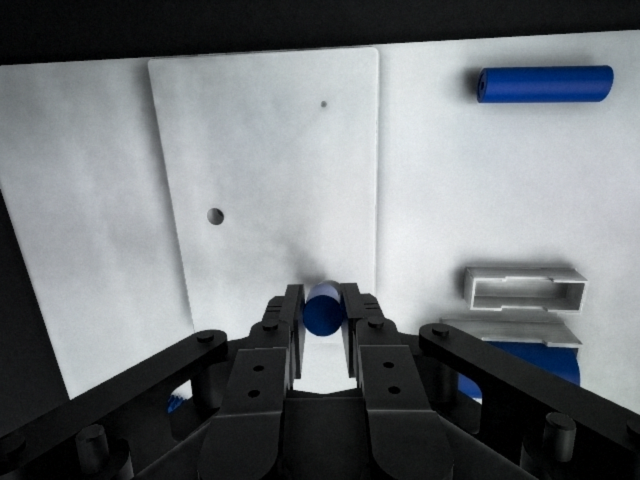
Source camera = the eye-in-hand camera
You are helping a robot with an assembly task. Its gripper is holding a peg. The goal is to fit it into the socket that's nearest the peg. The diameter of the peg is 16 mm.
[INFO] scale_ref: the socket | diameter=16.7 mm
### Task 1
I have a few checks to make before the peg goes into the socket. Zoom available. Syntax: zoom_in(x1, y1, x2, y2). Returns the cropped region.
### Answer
zoom_in(210, 210, 410, 410)
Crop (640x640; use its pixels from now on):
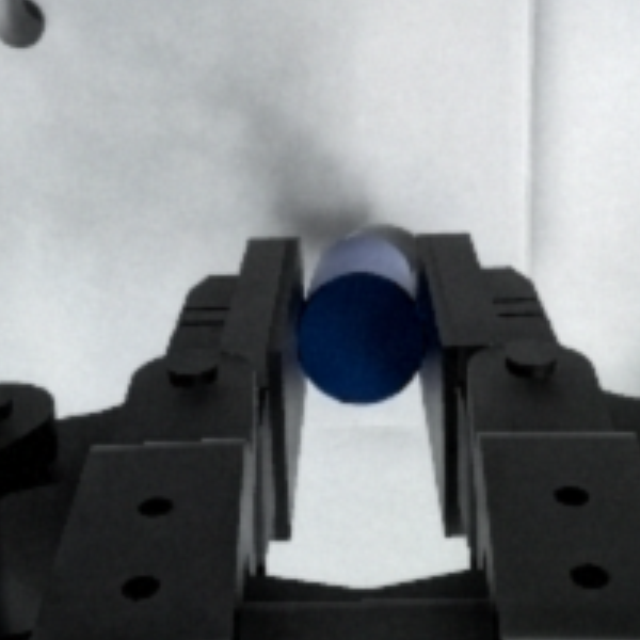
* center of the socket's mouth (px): [383, 270]
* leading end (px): [362, 284]
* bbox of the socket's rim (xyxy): [333, 225, 432, 314]
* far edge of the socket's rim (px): [374, 313]
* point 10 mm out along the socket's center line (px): [377, 299]
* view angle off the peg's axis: 7.6°
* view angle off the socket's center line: 28.7°
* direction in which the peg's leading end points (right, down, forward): [0.01, 0.03, 1.00]
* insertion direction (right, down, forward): [0.12, -0.34, 0.93]
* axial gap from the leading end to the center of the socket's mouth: 8.1 mm
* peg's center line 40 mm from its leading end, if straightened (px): [329, 434]
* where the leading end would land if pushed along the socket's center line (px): [367, 261]
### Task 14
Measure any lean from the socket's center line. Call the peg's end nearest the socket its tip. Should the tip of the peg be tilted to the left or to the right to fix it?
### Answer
The tip should be tilted to the right.
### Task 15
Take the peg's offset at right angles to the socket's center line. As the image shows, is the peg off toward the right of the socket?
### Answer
No
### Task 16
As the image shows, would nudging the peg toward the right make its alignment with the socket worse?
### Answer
No
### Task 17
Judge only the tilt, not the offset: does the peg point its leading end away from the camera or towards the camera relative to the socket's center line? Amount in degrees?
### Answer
away, 22.1°
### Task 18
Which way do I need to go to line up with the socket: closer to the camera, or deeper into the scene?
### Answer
Deeper into the scene.
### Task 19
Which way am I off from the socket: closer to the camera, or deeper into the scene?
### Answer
Closer to the camera.
